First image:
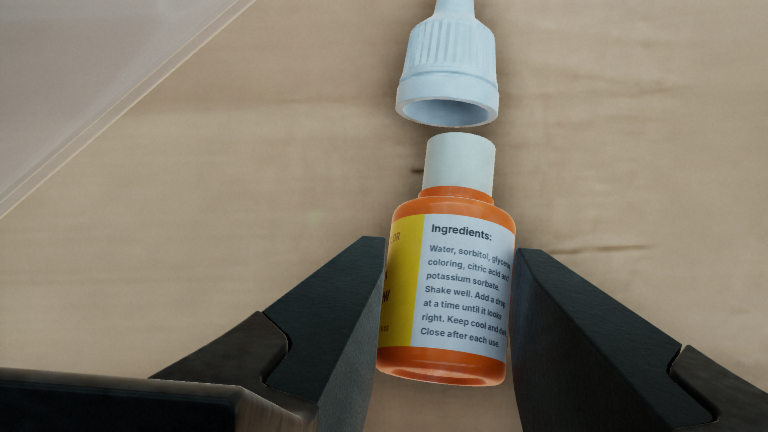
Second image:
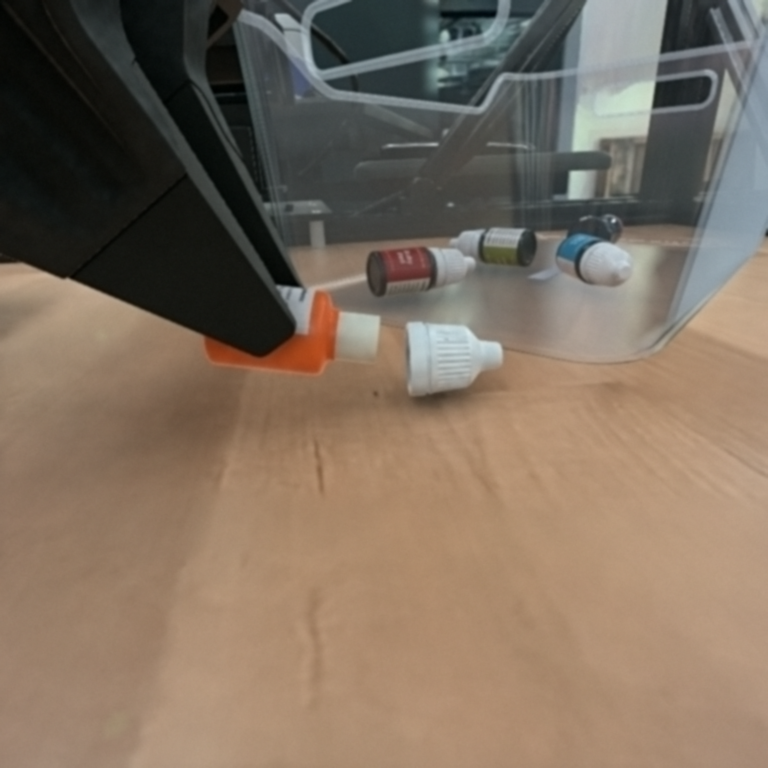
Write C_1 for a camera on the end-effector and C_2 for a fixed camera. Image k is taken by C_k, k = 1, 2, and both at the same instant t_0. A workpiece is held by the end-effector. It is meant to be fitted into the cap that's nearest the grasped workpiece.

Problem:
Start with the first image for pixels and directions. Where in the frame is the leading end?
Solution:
(461,146)
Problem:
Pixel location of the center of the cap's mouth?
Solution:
(446,113)
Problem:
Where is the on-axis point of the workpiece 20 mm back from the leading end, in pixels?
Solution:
(449,269)
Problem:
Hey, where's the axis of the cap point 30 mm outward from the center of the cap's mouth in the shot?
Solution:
(431,292)
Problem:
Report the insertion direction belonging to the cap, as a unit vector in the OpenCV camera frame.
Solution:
[0.09, -0.98, 0.15]
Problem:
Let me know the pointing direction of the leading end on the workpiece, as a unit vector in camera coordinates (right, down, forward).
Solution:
[0.12, -0.94, 0.31]
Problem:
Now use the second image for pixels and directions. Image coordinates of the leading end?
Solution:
(377,340)
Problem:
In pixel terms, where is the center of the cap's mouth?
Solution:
(408,359)
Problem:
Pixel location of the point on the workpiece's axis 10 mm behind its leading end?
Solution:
(332,335)
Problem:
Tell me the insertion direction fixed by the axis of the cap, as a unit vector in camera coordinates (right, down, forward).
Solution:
[1.00, -0.05, 0.02]
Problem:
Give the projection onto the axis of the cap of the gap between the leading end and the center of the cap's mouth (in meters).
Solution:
0.0071
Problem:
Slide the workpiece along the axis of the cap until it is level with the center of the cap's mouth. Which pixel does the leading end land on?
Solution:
(408,338)
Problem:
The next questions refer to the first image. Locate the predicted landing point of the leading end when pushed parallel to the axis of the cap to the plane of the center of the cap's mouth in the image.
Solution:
(464,103)
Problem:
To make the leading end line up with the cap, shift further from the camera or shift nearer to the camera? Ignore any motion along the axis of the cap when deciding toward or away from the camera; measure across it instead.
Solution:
further
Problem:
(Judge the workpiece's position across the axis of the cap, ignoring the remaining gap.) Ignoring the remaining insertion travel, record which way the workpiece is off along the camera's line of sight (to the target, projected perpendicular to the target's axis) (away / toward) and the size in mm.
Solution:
Toward, 5.8 mm
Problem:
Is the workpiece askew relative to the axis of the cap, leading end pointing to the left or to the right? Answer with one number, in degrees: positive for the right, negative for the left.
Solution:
1.2
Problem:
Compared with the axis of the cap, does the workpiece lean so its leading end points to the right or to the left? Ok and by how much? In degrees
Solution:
1.2° right
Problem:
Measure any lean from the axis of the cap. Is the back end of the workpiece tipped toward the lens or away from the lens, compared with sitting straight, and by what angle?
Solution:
Toward the lens, 9.2°
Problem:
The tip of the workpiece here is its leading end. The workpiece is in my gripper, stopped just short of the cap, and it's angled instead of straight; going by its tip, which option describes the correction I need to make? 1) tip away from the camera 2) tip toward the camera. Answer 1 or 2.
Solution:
2
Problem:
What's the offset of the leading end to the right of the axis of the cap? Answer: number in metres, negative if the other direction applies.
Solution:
0.0028
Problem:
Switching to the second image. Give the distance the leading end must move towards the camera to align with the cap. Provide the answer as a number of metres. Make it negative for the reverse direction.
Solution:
-0.0043
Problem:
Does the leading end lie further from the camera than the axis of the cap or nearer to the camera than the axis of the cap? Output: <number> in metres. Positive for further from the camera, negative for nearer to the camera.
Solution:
-0.0043
